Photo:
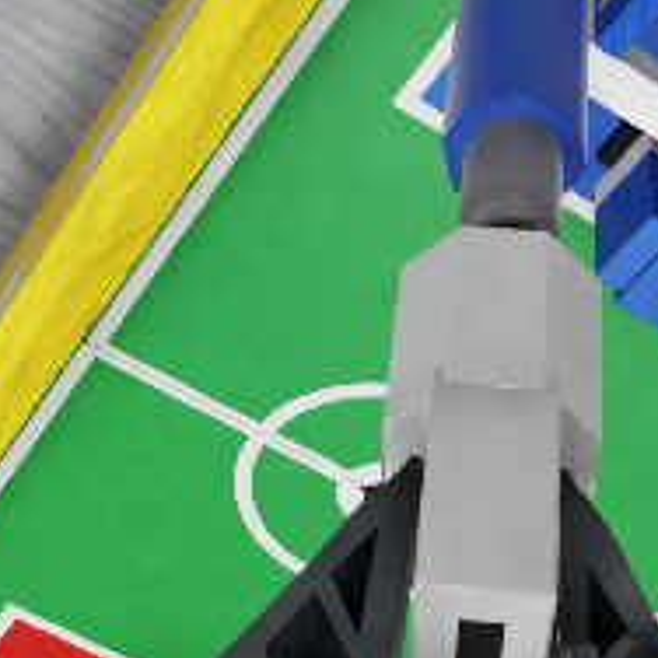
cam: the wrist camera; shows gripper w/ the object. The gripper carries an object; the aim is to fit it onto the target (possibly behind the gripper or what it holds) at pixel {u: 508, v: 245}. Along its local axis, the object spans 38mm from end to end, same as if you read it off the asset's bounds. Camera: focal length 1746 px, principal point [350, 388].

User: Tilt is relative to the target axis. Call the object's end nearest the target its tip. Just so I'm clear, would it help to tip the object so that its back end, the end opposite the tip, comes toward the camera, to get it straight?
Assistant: Yes
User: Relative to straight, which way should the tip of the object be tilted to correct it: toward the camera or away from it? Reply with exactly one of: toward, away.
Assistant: away
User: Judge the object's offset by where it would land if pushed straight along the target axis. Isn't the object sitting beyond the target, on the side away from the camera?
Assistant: Yes
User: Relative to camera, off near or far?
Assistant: Far
